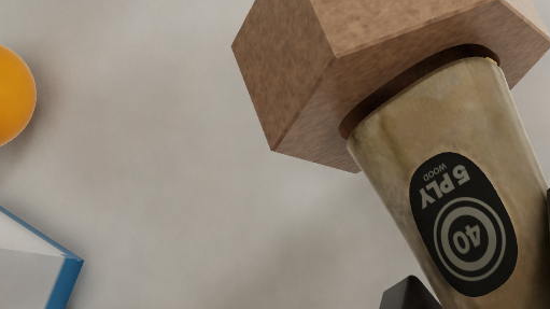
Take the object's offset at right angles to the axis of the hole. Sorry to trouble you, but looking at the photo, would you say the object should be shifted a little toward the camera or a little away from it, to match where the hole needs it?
away
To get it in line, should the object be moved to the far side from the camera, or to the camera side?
To the far side from the camera, 3 mm.
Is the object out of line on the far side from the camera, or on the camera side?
On the camera side, 3 mm.
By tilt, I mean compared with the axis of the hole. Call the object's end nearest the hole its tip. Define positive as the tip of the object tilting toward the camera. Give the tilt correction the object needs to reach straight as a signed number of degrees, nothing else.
-2
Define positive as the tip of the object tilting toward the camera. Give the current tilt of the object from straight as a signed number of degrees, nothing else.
2
